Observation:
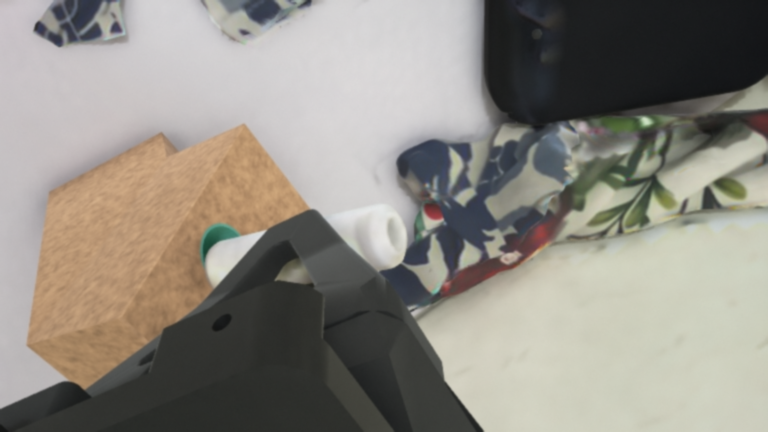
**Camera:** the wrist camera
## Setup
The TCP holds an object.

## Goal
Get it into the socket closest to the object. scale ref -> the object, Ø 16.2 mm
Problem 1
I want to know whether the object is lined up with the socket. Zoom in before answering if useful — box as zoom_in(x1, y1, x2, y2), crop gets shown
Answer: zoom_in(140, 70, 450, 380)
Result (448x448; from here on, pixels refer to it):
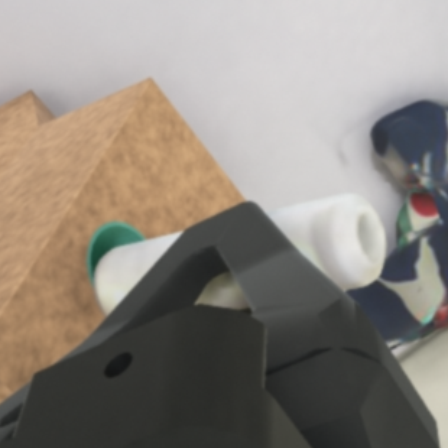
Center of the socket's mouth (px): [125, 270]
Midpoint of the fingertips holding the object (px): [248, 256]
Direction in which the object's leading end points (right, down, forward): [-0.85, 0.19, 0.48]
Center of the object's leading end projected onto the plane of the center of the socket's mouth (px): [104, 293]
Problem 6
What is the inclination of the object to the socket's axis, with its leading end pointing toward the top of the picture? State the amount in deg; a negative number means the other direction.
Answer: 4
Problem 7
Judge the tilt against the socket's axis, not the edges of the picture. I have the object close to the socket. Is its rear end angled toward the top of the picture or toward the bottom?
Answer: Bottom
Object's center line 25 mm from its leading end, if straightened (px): [213, 259]
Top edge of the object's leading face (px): [106, 253]
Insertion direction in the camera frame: [-0.84, 0.26, 0.48]
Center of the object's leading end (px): [115, 289]
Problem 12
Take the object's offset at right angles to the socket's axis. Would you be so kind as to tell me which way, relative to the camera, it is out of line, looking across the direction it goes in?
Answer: Toward the camera
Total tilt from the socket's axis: 4°
